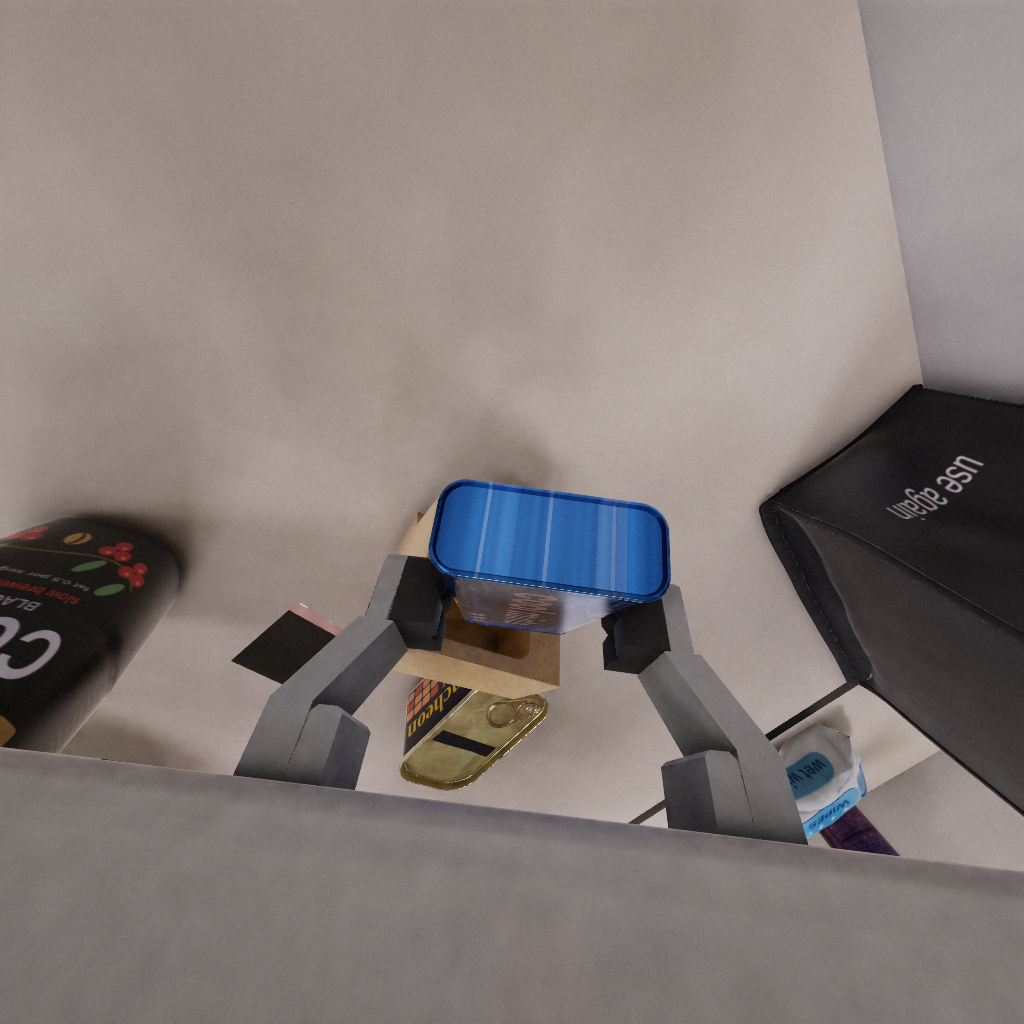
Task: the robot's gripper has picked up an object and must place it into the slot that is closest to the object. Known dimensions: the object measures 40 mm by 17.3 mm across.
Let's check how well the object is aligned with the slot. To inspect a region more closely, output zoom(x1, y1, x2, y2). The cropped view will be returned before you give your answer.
zoom(410, 430, 820, 840)
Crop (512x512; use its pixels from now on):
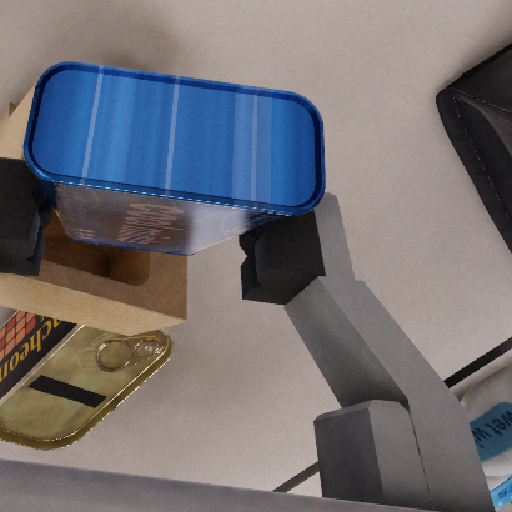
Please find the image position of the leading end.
(134, 217)
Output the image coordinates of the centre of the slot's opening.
(96, 245)
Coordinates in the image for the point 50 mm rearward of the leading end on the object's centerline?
(153, 179)
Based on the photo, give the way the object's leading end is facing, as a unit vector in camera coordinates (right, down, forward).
[-0.06, 0.37, 0.93]
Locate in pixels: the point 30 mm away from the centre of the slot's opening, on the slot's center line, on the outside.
(150, 215)
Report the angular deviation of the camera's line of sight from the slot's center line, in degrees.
33.0°
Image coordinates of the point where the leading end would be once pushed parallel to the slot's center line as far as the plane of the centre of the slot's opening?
(96, 239)
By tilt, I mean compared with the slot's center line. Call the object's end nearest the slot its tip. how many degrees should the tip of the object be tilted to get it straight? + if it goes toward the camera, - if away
+30.7°
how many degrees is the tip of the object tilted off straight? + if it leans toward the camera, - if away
-30.7°
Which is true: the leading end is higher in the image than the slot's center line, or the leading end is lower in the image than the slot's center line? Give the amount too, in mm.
Higher, 1.6 mm
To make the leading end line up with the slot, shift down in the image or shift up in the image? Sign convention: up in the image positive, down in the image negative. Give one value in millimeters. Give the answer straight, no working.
-1.6
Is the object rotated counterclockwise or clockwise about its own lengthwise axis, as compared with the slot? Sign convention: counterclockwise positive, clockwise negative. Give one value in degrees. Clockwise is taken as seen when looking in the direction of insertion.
+2.9
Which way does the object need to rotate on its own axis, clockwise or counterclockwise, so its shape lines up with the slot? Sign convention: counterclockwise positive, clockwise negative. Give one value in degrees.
-2.9
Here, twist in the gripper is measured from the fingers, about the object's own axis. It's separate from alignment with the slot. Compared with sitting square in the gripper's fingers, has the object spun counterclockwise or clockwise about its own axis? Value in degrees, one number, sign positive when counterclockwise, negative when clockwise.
-1.0
